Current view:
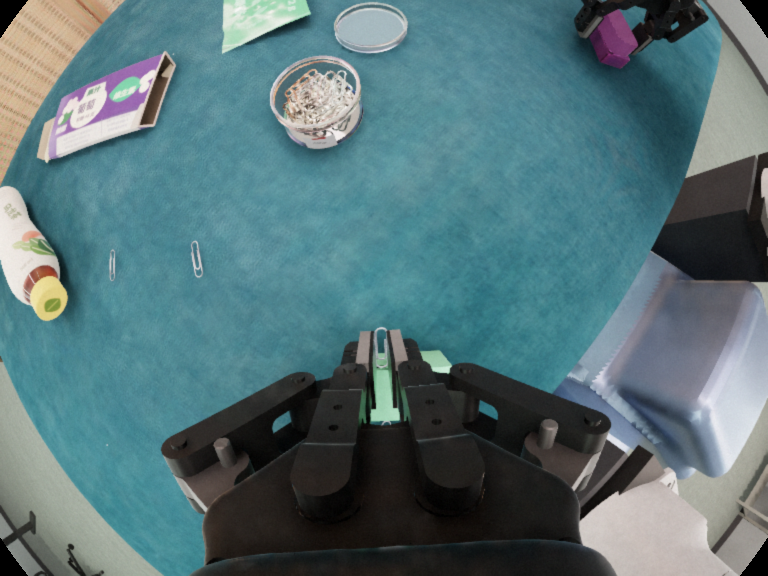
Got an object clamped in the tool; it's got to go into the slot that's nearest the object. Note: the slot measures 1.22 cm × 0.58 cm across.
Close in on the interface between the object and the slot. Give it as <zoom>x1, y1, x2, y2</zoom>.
<zoom>340, 290, 440, 390</zoom>
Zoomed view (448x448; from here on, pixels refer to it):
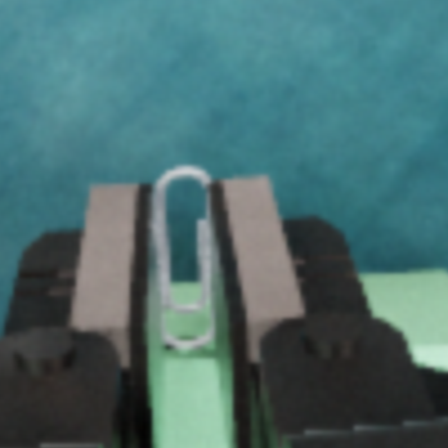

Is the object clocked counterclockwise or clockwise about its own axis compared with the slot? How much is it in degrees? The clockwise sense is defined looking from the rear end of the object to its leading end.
Hard to tell from this view: probably between 13.0° clockwise and 21.0° counterclockwise. I'd look again from closer, or from another side.

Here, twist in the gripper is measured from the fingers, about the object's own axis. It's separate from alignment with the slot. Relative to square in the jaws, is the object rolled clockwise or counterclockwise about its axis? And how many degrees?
Hard to tell from this view: probably between 8.0° clockwise and 26.0° counterclockwise. A closer look or another angle would help.

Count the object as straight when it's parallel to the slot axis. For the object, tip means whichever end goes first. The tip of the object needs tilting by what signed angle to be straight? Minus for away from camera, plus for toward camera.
+31.9°

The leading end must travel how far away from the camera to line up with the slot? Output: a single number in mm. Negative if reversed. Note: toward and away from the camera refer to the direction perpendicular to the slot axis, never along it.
8

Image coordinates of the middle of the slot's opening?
(202, 343)

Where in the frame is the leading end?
(189, 347)

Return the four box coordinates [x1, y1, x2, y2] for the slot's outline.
[153, 335, 252, 351]

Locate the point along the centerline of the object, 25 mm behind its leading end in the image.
(180, 189)

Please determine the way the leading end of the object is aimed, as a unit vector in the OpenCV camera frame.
[0.04, 0.84, 0.54]

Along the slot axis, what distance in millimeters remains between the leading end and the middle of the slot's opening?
2 mm

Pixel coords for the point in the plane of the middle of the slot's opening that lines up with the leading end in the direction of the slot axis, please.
(190, 362)

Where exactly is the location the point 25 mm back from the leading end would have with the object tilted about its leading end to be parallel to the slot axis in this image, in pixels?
(180, 139)

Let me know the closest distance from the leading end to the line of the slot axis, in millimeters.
9 mm
